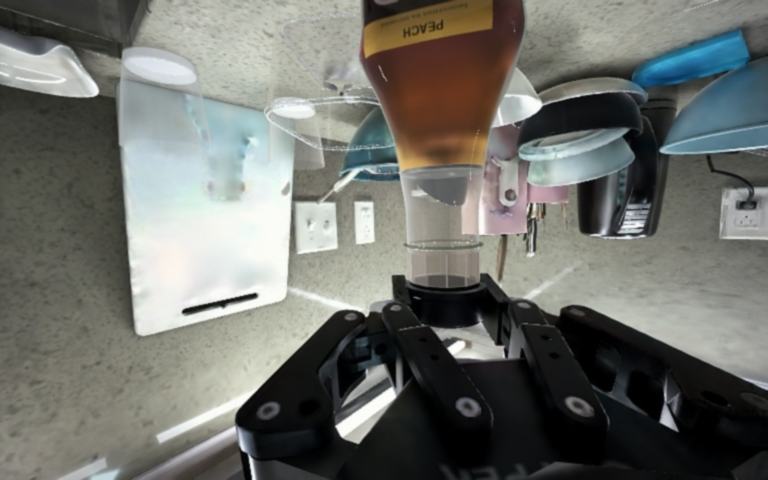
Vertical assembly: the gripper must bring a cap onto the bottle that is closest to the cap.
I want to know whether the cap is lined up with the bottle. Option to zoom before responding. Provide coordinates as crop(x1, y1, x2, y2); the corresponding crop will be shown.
crop(370, 200, 530, 360)
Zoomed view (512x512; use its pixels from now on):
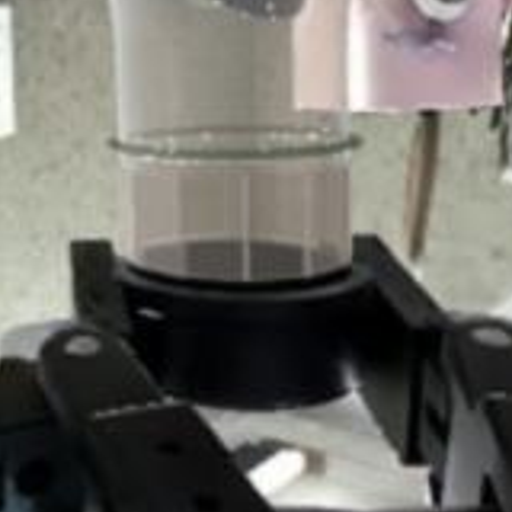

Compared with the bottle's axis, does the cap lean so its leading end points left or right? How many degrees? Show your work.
Leading end at [237, 264]
10 mm back along its center line: [237, 325]
If it were straight, that would be at [237, 325]
The difference has a component of 0.4 px left
At about 6.28 px/mm, that's 0.4 / 6.28 = 0.1 mm
Its back end leans asin(0.1 / 10) = 1° that way, so its leading end points right
=> Right, 1 degree

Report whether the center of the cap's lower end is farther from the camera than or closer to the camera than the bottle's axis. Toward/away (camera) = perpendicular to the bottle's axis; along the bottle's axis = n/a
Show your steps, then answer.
Leading end at [237, 264], bottle at [234, 252]
Gap along the axis ≈ 3.1 mm
Pushed straight on, it lands at [237, 245]
Its miss has a component of 6.5 px farther from the camera
Scale that way ≈ 1.41 px/mm
Offset = 6.5 / 1.41 = 4.6 mm
=> Farther
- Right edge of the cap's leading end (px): [371, 267]
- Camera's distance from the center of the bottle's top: 15.2 cm
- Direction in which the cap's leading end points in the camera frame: [-0.02, -1.00, -0.09]
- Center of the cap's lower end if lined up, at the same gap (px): [234, 271]
